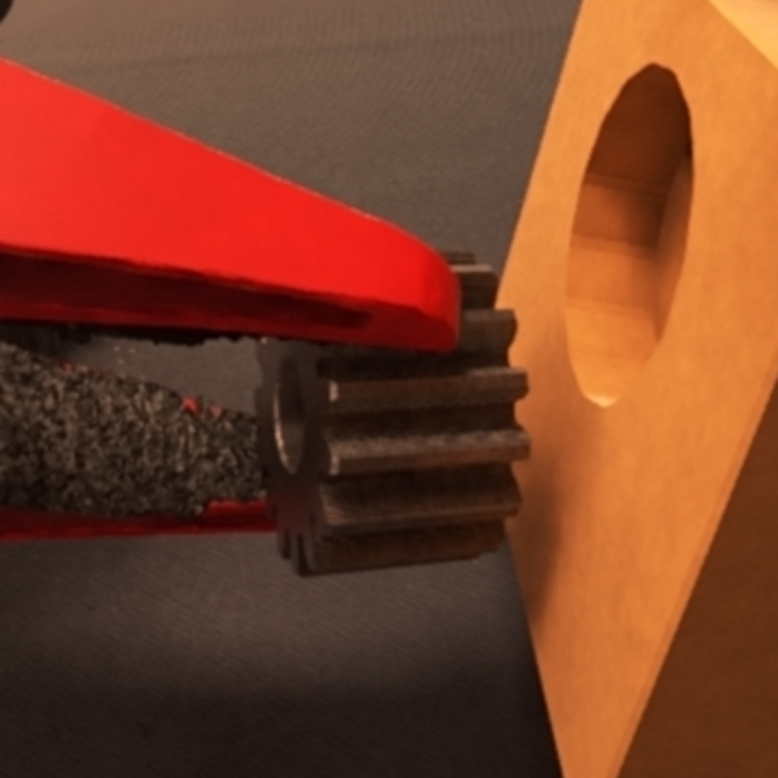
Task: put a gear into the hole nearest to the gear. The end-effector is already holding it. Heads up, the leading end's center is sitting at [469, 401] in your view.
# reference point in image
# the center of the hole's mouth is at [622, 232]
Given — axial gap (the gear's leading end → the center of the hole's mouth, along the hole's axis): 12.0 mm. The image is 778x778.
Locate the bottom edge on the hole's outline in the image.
[597, 405]
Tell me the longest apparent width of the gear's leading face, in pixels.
308
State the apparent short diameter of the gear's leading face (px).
114
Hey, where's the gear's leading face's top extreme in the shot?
[467, 248]
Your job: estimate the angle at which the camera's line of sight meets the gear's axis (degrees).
68
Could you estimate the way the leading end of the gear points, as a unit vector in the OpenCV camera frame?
[0.93, 0.00, 0.36]
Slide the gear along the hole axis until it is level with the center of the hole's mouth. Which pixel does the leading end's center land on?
[551, 413]
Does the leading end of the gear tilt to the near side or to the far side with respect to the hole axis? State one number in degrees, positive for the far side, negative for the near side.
9
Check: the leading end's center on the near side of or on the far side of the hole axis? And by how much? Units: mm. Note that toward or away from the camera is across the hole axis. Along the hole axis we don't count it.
18.4 mm to the far side
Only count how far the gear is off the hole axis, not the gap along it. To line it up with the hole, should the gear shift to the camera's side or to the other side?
the camera's side
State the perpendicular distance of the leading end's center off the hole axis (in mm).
31.2
